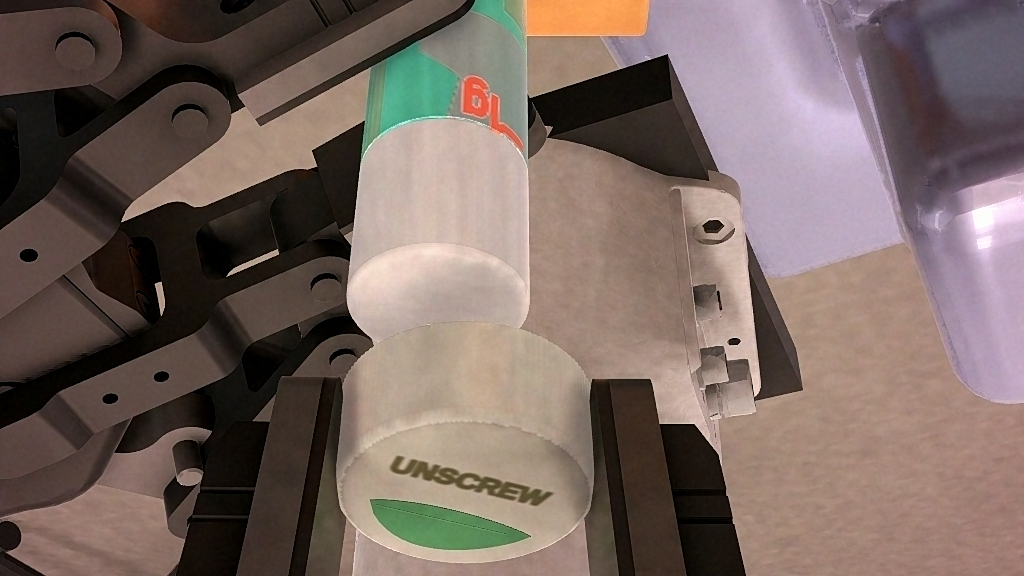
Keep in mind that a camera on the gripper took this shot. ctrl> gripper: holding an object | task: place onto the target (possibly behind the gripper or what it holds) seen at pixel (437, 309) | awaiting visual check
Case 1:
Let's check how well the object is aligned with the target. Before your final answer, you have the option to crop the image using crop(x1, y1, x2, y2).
crop(230, 70, 710, 550)
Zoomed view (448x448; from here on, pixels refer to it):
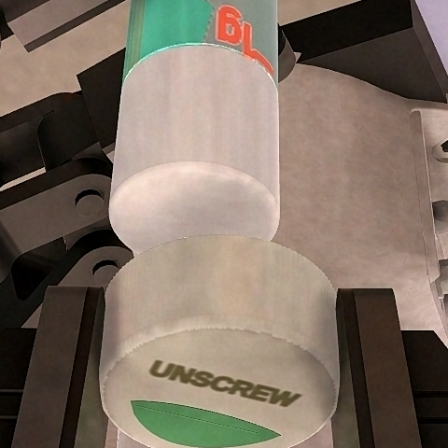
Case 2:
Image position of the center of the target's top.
x=194, y=223
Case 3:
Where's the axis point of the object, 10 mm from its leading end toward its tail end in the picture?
x=220, y=373
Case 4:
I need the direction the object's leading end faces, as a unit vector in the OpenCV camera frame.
[-0.01, -0.72, 0.69]
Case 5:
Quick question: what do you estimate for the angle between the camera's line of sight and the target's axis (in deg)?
52.7
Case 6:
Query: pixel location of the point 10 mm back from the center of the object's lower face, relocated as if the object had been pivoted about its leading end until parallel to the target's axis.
x=219, y=377
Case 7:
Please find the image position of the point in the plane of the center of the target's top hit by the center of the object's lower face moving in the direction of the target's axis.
x=224, y=224
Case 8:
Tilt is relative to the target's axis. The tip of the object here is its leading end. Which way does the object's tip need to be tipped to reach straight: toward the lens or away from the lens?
Toward the lens, by 5.4°.
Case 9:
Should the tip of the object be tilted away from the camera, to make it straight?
No
